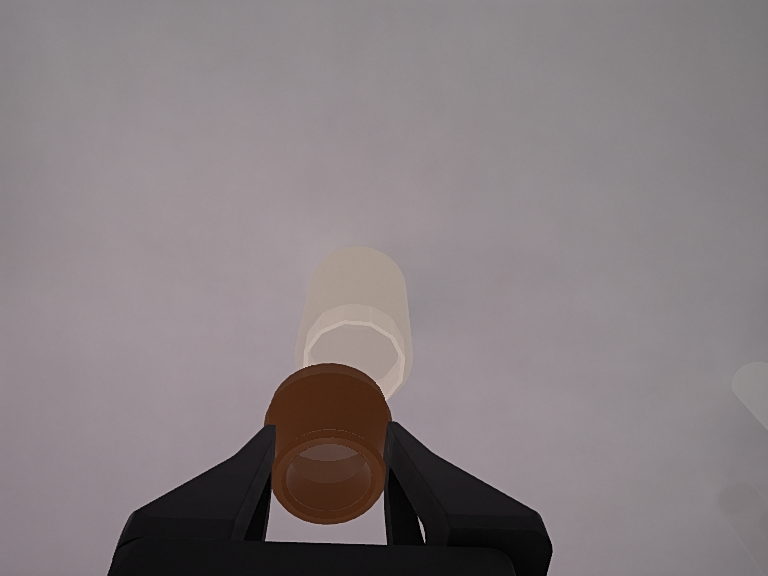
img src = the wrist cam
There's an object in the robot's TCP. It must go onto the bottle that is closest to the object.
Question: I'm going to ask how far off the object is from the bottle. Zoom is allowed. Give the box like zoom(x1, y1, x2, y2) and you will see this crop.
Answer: zoom(230, 260, 520, 550)
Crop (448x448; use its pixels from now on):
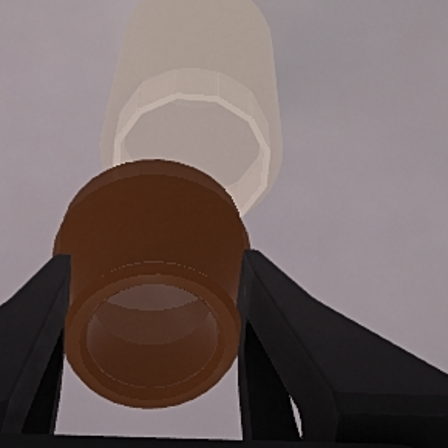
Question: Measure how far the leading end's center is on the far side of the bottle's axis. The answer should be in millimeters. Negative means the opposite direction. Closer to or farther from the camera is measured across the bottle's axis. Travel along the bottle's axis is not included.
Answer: +12.5
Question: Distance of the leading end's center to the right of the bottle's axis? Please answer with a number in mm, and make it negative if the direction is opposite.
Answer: -6.9
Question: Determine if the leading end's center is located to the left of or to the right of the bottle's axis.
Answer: Left
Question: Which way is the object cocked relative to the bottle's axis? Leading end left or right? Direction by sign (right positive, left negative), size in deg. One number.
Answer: -4
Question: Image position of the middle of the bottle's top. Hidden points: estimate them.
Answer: [190, 164]
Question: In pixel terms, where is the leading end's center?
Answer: [152, 237]
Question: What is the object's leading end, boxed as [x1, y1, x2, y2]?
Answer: [61, 159, 242, 309]
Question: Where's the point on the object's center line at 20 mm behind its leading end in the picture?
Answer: [152, 296]
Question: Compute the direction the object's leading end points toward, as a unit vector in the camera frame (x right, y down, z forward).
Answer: [-0.08, -0.41, 0.91]
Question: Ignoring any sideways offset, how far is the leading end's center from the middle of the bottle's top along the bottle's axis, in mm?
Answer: 10.5 mm
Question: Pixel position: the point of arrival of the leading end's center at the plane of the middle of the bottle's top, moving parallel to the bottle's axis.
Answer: [155, 210]
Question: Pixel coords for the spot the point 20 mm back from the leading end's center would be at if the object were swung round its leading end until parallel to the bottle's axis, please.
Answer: [145, 295]
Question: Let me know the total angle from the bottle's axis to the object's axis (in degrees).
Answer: 4
